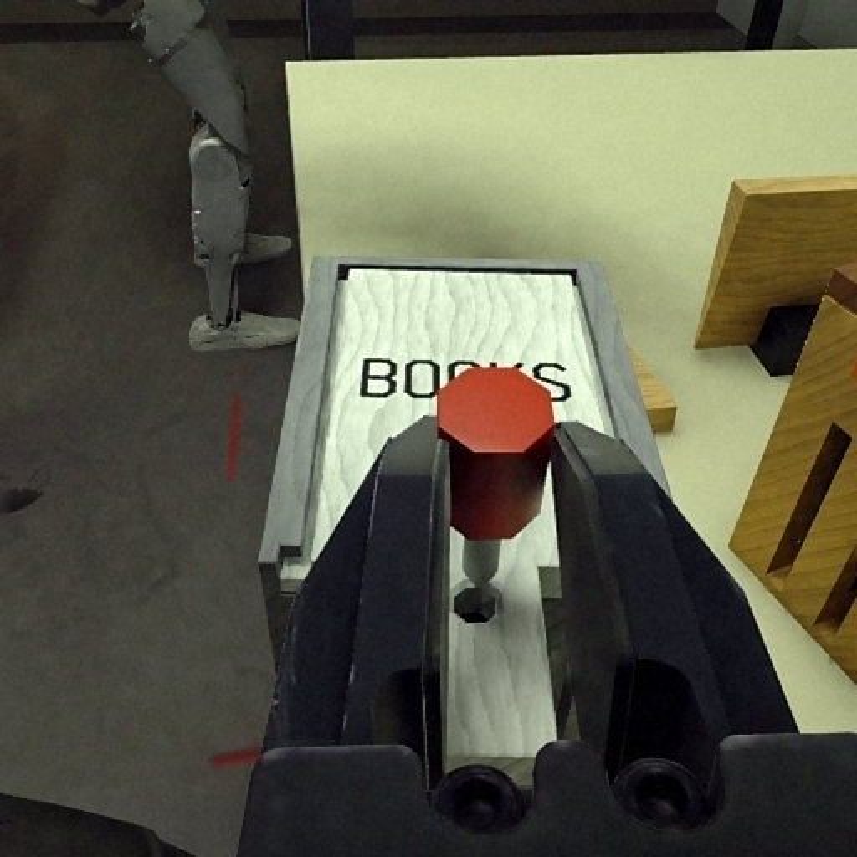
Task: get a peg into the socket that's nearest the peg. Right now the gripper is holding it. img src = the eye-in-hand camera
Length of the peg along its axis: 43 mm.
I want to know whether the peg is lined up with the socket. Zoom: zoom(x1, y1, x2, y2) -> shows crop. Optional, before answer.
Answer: zoom(360, 470, 580, 690)
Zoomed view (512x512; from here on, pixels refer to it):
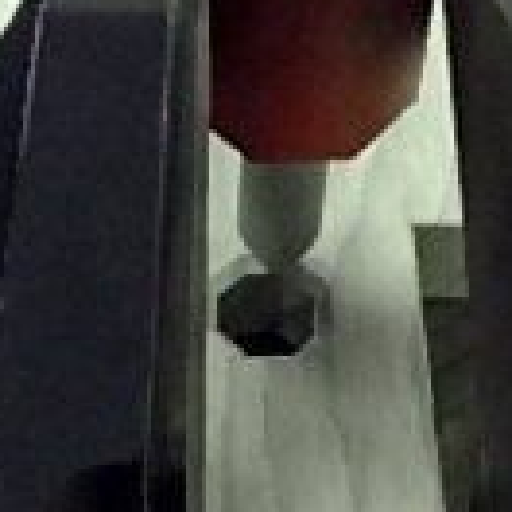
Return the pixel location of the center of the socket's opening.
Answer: [268, 305]
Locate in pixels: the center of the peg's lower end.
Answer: [275, 252]
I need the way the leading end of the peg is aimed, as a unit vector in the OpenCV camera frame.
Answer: [-0.01, 0.65, 0.76]
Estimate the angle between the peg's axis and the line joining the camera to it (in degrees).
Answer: 31°
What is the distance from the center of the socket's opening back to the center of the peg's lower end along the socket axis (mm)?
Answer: 1.8 mm
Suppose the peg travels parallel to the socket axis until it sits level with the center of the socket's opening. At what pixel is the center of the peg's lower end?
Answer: [274, 268]
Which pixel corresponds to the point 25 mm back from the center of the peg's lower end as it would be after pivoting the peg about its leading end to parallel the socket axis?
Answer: [301, 1]
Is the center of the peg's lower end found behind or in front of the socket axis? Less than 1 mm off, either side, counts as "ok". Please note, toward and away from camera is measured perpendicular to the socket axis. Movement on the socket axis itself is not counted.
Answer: Behind
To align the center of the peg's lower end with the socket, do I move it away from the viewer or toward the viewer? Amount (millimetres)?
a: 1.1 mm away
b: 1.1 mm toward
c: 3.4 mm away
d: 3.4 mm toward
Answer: d
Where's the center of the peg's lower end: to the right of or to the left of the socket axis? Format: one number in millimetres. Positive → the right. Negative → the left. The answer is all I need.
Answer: 0.2
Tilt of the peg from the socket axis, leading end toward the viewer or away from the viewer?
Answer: Away
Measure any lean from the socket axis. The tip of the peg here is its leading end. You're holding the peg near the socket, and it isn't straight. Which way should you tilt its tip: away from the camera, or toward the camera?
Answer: toward
